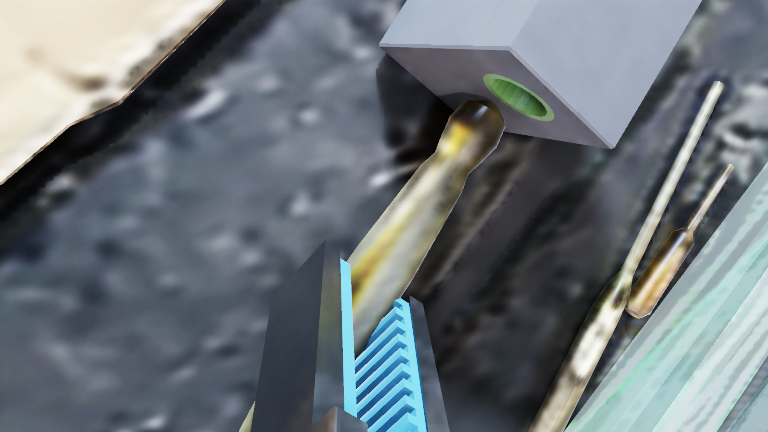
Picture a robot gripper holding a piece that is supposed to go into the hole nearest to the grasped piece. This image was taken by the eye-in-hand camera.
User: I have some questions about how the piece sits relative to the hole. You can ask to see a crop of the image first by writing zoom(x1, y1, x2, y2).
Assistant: zoom(360, 40, 610, 290)
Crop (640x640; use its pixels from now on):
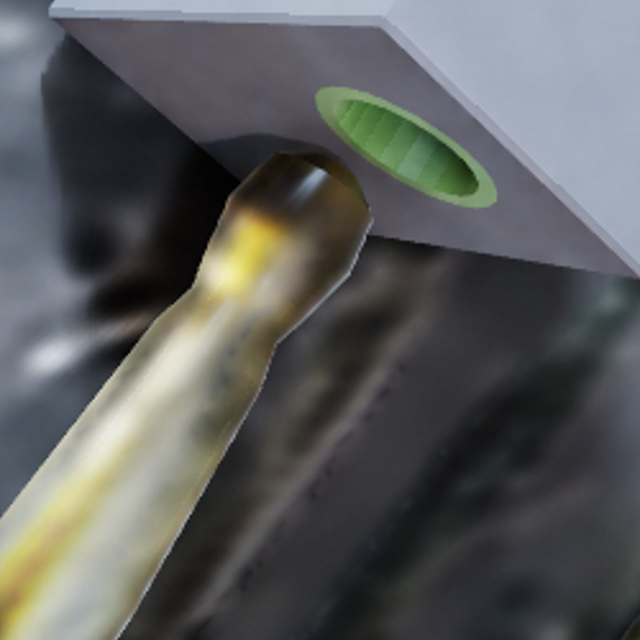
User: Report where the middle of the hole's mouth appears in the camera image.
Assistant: (405, 148)
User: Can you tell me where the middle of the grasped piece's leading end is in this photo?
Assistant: (336, 169)
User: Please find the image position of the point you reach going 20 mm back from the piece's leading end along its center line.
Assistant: (190, 379)
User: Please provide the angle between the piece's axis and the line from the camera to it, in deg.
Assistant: 74
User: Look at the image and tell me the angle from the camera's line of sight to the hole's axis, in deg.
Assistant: 72
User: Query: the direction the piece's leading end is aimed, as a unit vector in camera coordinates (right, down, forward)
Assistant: [0.57, -0.82, 0.10]
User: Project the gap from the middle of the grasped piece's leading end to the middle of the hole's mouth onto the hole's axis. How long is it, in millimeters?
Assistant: 1.2 mm
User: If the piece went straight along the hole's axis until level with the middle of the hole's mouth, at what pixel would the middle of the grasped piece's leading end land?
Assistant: (343, 156)
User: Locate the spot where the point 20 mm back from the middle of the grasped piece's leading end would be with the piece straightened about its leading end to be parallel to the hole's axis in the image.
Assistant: (202, 386)
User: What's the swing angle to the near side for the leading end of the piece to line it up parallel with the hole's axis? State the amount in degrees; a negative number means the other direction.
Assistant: -1
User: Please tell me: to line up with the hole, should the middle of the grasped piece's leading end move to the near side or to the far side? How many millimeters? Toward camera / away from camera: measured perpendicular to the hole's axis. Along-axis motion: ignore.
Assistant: 9.5 mm to the near side
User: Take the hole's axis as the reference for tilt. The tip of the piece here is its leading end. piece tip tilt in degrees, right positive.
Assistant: 3
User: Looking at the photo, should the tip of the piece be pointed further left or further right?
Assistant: It should be pointed further left.
